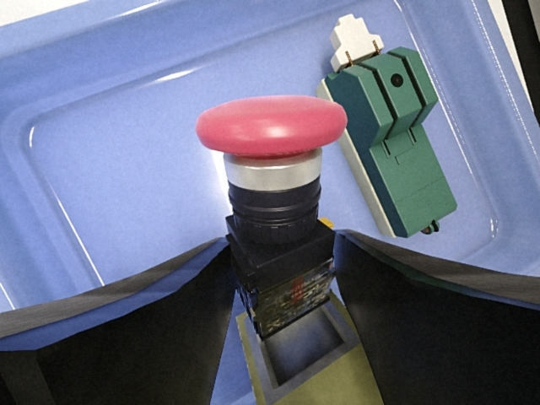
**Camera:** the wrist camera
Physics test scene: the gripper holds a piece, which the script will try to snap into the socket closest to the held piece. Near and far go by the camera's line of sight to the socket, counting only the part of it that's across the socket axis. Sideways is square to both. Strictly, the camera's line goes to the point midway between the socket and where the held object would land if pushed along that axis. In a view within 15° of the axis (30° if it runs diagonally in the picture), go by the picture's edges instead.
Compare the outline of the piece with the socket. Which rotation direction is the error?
Counterclockwise
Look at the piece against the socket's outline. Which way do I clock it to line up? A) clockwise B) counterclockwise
A
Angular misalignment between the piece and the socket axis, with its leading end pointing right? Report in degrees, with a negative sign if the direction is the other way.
-15
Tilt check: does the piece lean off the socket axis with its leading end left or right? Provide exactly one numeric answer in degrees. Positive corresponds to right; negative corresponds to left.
-15
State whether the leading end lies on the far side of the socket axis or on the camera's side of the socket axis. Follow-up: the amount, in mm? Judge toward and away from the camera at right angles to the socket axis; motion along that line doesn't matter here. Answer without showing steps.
Far side, 5.5 mm
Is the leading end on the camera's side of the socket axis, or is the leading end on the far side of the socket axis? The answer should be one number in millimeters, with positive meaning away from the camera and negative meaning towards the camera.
+5.5
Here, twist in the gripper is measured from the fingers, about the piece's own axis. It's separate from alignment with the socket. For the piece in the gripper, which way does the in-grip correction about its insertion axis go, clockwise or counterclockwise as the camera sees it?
clockwise
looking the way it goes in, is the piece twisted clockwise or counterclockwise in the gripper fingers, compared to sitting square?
counterclockwise
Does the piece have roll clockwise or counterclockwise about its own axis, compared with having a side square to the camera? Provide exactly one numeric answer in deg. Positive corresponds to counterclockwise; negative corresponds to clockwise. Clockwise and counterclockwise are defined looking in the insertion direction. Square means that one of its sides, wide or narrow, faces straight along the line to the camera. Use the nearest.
+28
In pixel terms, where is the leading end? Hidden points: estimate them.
[279, 291]
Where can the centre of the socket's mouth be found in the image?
[294, 329]
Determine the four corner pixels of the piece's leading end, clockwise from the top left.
[234, 283], [291, 257], [330, 300], [261, 342]
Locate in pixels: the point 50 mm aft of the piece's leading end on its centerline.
[274, 196]
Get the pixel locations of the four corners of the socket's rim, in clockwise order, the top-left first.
[251, 320], [309, 285], [348, 339], [273, 390]
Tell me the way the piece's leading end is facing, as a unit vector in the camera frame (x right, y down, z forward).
[0.06, 0.86, 0.51]
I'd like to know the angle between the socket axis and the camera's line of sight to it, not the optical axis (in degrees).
29 degrees
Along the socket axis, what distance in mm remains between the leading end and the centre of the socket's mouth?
22.4 mm
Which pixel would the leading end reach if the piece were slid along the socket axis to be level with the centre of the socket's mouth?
[292, 317]
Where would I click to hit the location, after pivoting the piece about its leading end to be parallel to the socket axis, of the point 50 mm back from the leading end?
[234, 205]
